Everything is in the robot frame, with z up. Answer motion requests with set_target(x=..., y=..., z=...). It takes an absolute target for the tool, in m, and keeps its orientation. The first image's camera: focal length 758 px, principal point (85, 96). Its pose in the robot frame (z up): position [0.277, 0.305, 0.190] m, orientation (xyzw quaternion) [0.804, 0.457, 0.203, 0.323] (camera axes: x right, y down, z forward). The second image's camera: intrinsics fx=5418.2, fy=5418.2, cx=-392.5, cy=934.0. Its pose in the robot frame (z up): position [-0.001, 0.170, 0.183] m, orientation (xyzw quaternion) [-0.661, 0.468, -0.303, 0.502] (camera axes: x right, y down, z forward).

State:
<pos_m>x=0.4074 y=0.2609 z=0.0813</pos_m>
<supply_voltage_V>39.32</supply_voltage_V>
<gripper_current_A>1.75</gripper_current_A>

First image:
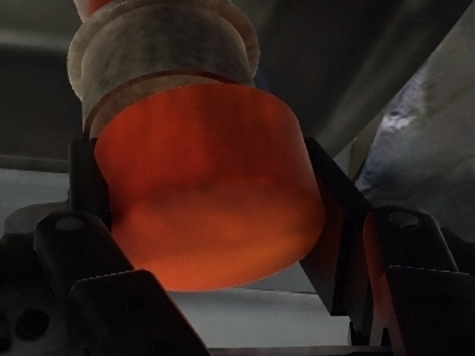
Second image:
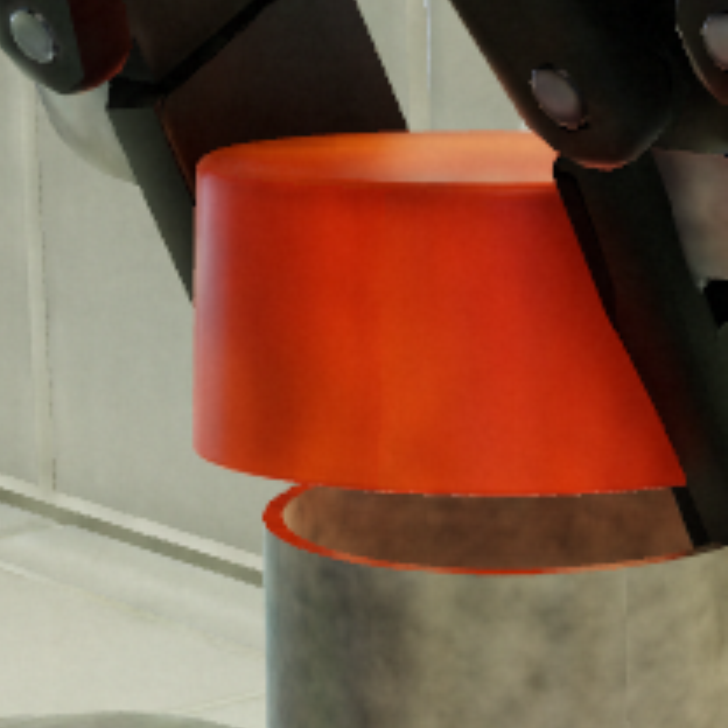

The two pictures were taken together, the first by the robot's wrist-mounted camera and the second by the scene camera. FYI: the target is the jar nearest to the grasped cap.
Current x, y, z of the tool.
x=0.4074 y=0.2609 z=0.0813
